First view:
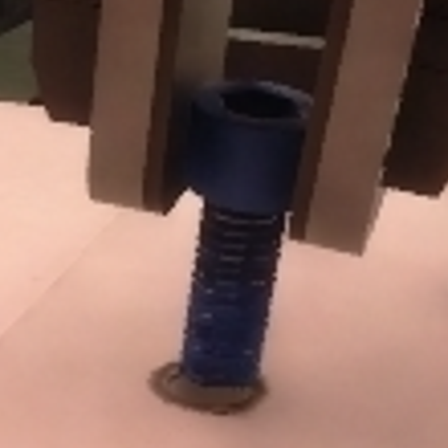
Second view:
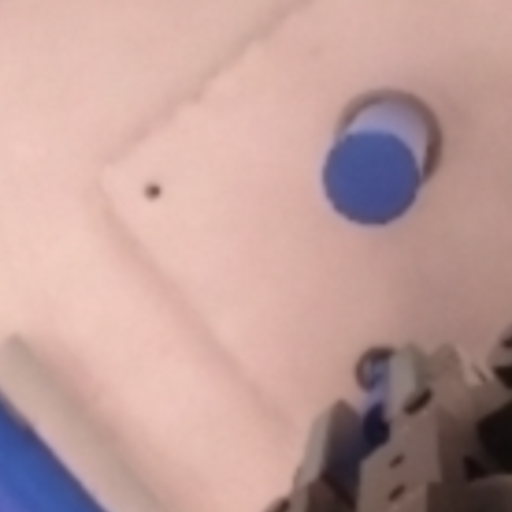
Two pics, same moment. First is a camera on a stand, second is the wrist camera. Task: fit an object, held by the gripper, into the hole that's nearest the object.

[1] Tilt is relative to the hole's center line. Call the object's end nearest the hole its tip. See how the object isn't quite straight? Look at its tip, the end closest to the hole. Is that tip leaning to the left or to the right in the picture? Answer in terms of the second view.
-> Left
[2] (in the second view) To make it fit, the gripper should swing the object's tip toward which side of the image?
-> Right
